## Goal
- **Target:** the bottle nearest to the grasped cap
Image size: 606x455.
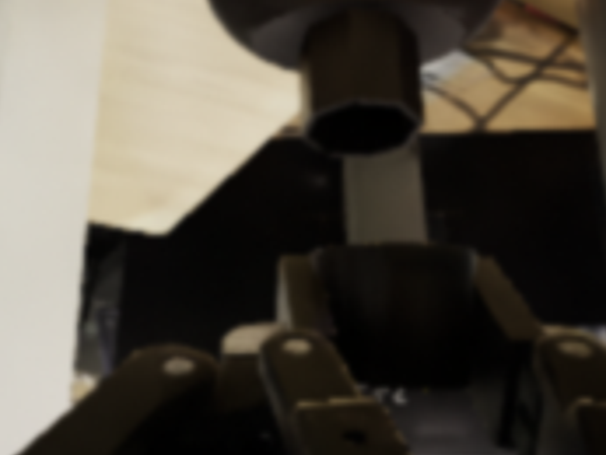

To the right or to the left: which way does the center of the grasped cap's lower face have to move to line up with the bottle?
Left
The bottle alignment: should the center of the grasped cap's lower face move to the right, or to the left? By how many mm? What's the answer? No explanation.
5 mm left
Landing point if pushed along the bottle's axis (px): (383, 129)
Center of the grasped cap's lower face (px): (391, 253)
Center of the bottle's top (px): (361, 130)
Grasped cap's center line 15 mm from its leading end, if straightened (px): (395, 326)
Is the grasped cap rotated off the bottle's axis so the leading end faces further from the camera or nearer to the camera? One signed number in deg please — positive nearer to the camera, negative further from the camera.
14
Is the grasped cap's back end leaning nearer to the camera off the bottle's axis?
No
